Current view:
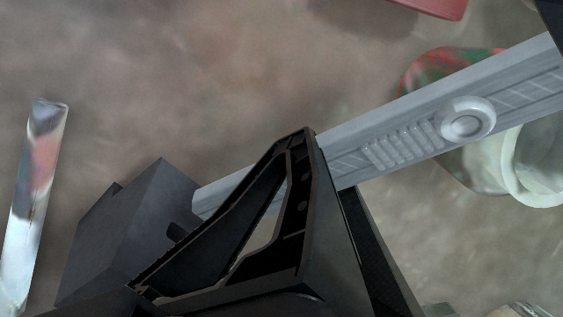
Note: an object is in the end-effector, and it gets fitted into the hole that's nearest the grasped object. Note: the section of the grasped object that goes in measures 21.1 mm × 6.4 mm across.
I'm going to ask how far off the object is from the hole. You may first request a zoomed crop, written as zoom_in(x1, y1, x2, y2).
zoom_in(110, 27, 400, 317)
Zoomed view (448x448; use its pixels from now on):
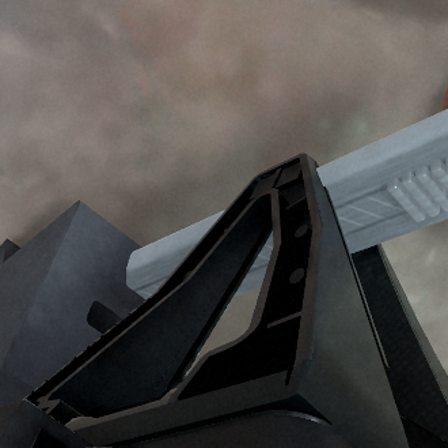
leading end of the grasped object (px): [145, 289]
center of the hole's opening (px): [125, 334]
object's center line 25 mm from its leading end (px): [221, 258]
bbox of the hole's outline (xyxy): [84, 298, 162, 369]
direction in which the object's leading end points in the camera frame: [-0.77, 0.34, 0.53]
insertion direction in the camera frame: [-0.71, 0.48, 0.51]
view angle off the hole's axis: 45.1°
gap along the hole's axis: 9.2 mm
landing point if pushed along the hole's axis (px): [122, 305]

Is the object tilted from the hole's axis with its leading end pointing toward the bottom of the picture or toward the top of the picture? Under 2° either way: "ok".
up

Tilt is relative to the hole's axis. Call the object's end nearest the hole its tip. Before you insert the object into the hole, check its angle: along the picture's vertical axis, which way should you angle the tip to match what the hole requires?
Down

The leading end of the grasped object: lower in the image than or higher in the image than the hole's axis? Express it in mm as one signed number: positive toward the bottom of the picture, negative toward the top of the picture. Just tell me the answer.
-6.5

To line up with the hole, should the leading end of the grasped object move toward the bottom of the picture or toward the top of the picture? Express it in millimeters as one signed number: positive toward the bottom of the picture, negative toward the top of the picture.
6.5

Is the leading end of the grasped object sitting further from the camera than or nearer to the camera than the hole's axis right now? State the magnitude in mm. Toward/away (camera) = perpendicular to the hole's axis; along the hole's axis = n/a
4.7 mm further

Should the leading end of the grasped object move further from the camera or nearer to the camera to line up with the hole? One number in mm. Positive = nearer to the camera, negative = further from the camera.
4.7

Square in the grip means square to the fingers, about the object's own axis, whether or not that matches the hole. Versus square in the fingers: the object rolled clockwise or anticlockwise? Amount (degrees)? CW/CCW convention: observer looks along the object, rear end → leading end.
5.0° anticlockwise

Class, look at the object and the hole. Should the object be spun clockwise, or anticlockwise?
clockwise
